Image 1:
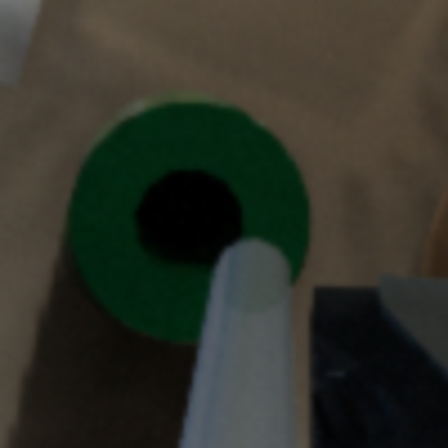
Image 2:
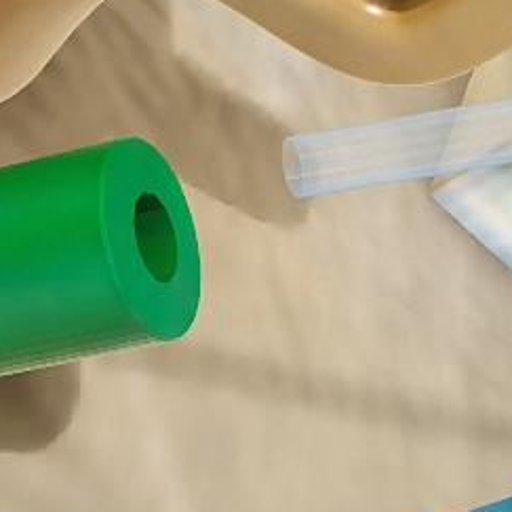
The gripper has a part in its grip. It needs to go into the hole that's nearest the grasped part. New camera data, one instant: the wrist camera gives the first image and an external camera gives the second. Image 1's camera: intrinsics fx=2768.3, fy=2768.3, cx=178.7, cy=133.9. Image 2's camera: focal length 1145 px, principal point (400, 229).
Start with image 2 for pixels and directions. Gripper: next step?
Swing the part's back end 3 deg toward the top of the picture, pivoting on its leading end. Move the part 5 mm toward the bottom of the picture and 6 mm nearer to the camera. Then guide it straight in.
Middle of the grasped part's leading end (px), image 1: (252, 276)
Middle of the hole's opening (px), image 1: (189, 223)
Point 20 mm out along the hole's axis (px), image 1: (194, 238)
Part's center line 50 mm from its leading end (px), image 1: (248, 342)
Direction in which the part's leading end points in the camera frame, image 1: [0.03, -0.06, 1.00]
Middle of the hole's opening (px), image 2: (156, 237)
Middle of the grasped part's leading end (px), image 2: (292, 167)
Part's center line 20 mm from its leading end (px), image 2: (445, 141)
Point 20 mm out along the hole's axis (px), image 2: (304, 204)
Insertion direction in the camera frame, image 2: [-0.95, 0.21, 0.22]
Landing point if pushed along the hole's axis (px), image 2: (164, 197)
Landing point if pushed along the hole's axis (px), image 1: (244, 261)
